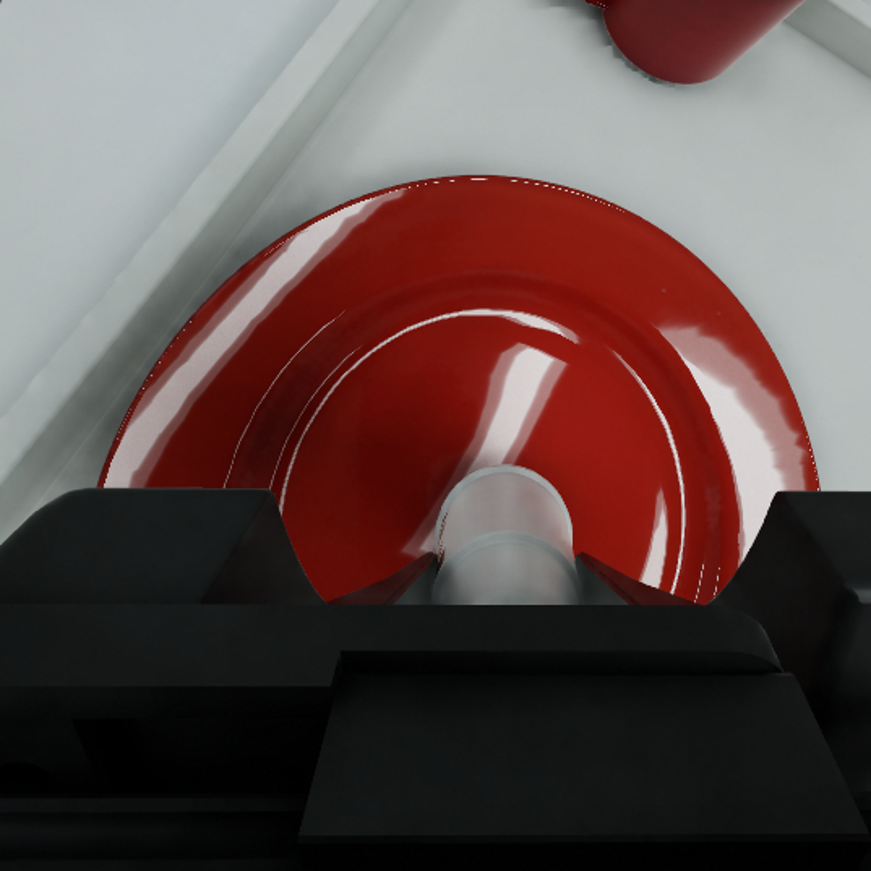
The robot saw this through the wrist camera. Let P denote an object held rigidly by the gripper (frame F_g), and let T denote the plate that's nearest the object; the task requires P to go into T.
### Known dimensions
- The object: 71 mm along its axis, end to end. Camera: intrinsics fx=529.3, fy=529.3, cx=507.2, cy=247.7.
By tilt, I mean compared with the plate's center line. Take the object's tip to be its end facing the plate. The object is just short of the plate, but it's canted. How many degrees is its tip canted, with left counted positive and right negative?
-10.3°
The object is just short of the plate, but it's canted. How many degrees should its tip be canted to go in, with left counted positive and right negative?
+10.3°
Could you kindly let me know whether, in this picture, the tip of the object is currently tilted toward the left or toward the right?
The tip is tilted toward the right.
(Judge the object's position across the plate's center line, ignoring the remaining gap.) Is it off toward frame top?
Yes
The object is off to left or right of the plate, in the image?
Left
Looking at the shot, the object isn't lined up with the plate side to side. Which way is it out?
Left
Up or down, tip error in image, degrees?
Up 6.0°
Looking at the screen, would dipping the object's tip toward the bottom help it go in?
Yes
